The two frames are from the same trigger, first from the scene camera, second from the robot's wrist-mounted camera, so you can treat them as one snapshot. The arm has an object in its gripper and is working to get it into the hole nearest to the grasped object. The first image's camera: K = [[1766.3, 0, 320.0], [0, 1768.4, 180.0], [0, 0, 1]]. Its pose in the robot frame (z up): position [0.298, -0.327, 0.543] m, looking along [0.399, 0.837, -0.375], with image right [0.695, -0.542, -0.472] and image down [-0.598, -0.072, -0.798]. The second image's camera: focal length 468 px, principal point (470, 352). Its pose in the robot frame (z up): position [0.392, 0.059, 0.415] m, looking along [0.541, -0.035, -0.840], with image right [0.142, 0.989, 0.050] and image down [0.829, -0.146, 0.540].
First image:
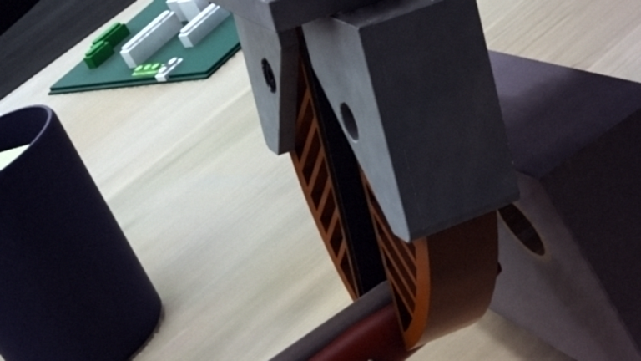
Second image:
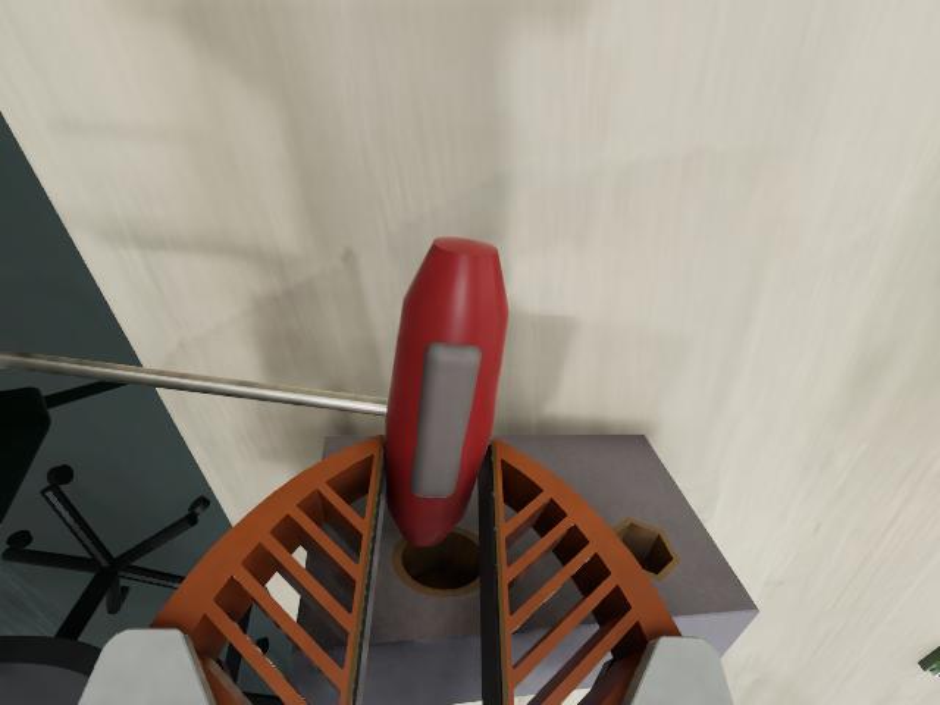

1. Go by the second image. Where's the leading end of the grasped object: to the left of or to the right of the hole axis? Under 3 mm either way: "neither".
Left

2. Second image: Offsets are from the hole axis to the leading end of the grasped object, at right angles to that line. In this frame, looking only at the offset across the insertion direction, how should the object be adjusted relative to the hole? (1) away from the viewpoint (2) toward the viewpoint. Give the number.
1

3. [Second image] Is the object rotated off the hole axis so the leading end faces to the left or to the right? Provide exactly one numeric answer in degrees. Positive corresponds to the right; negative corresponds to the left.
-1

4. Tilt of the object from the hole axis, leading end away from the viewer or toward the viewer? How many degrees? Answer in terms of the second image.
0°

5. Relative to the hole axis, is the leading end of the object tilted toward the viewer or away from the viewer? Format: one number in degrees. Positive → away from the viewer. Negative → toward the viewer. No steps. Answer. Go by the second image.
0
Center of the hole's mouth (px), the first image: (519, 225)
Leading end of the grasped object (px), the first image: (493, 254)
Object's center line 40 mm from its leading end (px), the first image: (368, 340)
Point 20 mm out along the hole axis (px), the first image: (459, 267)
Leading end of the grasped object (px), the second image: (422, 534)
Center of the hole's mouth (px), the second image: (443, 558)
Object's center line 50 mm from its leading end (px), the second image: (444, 393)
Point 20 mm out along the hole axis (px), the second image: (450, 514)
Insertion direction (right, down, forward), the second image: [-0.13, 0.84, 0.53]
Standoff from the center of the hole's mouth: 11.9 mm
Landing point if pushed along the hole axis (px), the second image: (419, 560)
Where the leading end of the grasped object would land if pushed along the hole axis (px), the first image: (529, 229)

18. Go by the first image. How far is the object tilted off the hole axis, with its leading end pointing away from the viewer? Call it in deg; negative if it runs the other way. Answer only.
-1

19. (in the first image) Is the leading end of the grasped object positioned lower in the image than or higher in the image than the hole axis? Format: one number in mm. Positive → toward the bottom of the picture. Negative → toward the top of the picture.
2.4

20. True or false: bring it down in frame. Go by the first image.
False
